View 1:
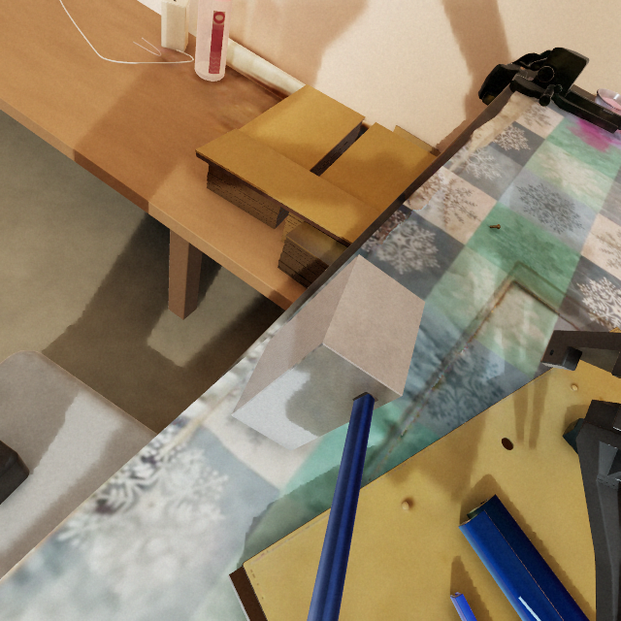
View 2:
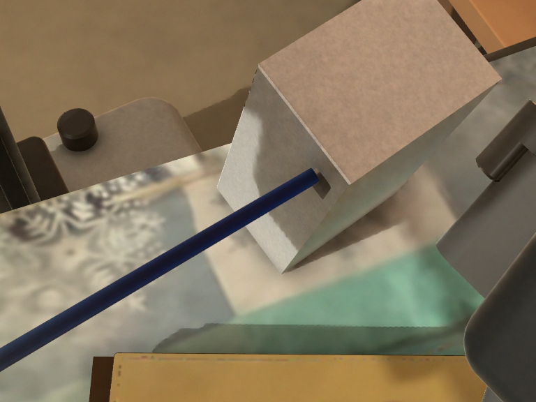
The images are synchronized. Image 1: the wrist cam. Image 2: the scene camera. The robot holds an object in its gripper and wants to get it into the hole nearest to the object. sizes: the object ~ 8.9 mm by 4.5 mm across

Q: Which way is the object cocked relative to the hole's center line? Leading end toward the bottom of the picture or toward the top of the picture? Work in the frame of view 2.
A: down

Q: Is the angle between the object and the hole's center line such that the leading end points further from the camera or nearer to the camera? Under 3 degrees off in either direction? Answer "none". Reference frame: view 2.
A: further

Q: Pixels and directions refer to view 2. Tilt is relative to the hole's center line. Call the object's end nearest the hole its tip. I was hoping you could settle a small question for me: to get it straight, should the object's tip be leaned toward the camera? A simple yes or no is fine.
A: Yes

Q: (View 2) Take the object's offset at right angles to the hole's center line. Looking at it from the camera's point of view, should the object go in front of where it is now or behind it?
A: behind

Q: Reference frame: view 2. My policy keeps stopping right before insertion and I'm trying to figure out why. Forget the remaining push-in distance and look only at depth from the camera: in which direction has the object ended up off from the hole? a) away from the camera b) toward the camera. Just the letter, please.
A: b

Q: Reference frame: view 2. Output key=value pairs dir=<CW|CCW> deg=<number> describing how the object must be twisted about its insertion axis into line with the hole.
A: dir=CCW deg=11
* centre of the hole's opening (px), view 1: (365, 399)
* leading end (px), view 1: (364, 400)
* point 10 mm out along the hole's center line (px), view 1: (359, 419)
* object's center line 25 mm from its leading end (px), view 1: (355, 448)
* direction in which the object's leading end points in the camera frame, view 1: [0.23, -0.58, 0.78]
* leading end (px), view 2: (308, 178)
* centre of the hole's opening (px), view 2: (319, 183)
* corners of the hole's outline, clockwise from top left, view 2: (316, 166), (331, 187), (322, 200), (307, 180)
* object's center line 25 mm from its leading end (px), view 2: (238, 219)
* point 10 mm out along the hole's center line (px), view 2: (291, 202)
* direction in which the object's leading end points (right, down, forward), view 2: [0.75, -0.44, 0.50]
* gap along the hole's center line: 3.1 mm
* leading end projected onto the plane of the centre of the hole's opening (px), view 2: (317, 172)
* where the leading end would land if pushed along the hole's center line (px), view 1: (366, 394)

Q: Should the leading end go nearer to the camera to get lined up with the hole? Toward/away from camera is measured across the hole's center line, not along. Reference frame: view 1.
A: no

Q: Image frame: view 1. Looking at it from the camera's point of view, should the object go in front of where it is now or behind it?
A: behind
